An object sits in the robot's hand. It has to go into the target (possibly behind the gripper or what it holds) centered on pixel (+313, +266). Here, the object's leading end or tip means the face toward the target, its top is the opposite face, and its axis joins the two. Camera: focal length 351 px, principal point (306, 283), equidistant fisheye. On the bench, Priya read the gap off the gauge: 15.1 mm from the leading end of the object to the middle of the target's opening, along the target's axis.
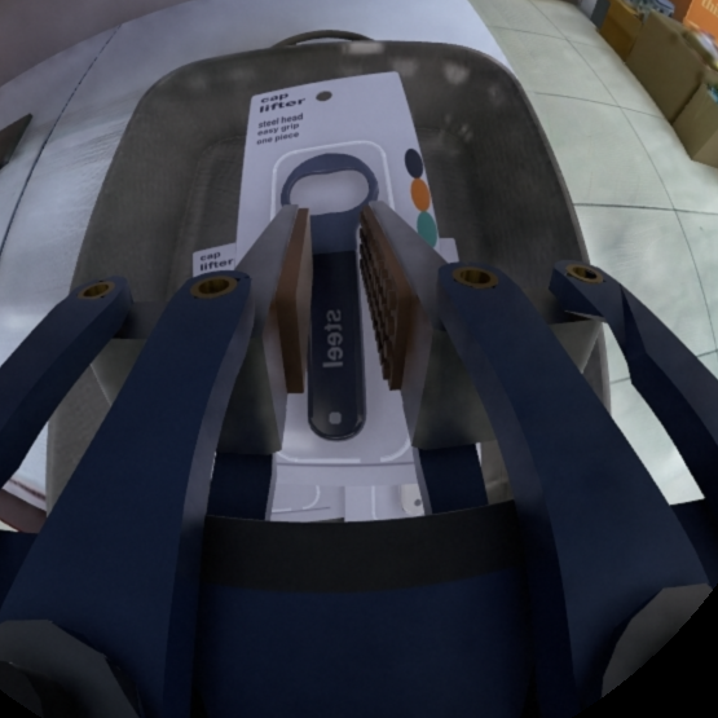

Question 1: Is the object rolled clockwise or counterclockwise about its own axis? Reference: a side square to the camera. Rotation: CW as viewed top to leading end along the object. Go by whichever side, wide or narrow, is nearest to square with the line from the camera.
Clockwise
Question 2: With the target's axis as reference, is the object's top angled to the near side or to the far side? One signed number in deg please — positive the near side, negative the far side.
1
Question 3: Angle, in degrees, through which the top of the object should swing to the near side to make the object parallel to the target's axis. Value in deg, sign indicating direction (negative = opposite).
-1
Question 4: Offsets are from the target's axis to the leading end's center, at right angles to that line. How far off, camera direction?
4 mm too far from the camera.
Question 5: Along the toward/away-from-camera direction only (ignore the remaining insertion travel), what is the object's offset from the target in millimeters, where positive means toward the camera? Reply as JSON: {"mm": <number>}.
{"mm": -4}
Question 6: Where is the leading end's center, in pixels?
(332, 232)
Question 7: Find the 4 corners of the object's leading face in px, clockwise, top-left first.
(252, 97), (398, 72), (460, 478), (230, 478)
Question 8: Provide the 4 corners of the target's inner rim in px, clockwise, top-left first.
(157, 73), (497, 51), (579, 618), (56, 573)
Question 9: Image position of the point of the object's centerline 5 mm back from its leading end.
(329, 225)
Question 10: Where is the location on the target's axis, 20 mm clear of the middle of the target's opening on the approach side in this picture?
(306, 241)
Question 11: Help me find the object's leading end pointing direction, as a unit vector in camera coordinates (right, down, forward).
[0.24, 0.32, 0.92]
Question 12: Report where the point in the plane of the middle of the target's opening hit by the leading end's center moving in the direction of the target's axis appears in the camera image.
(335, 252)
